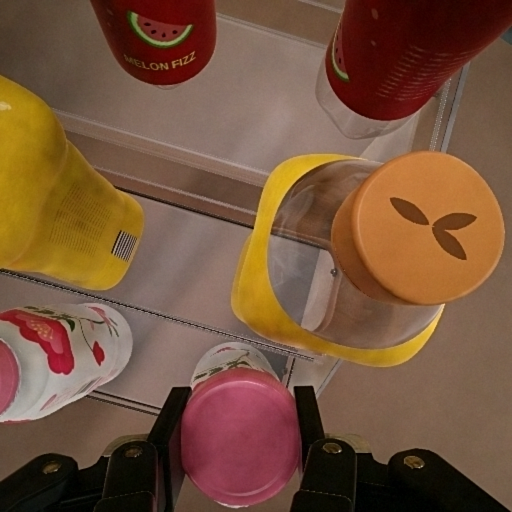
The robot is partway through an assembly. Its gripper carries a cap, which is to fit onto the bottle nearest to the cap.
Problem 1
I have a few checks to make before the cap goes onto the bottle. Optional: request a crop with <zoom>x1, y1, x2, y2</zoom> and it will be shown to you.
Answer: <zoom>150, 212, 450, 512</zoom>
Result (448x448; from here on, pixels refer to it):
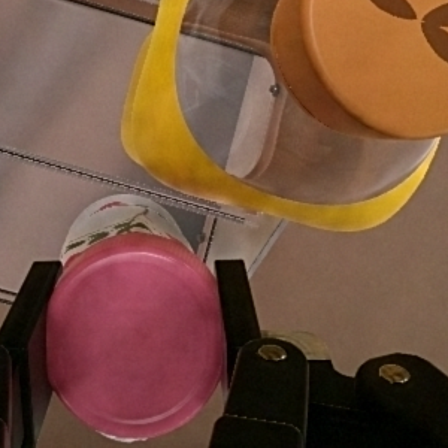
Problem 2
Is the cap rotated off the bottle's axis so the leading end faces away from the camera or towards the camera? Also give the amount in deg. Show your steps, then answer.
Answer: Leading end at (137, 326)
10 mm back along its center line: (133, 339)
If it were straight, that would be at (138, 339)
The difference has a component of 0.8 px towards the camera
At about 4.96 px/mm, that's 0.8 / 4.96 = 0.2 mm
Its tail end leans asin(0.2 / 10) = 1° that way, so its leading end points away from the camera
Answer: 1° away
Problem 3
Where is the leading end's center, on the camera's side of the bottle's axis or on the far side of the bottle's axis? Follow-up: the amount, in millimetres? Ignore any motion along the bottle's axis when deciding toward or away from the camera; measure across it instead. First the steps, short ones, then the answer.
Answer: Leading end at (137, 326), bottle at (133, 374)
Gap along the axis ≈ 35.0 mm
Pushed straight on, it lands at (133, 290)
Its miss has a component of 83.4 px towards the camera
Scale that way ≈ 3.78 px/mm
Offset = 83.4 / 3.78 = 22.1 mm
Answer: 22.1 mm to the camera's side
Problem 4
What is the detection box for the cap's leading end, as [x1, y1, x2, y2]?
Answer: [46, 232, 228, 422]
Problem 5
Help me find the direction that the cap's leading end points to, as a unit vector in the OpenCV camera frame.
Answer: [0.04, 0.12, 0.99]
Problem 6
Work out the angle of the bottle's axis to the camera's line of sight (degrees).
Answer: 19
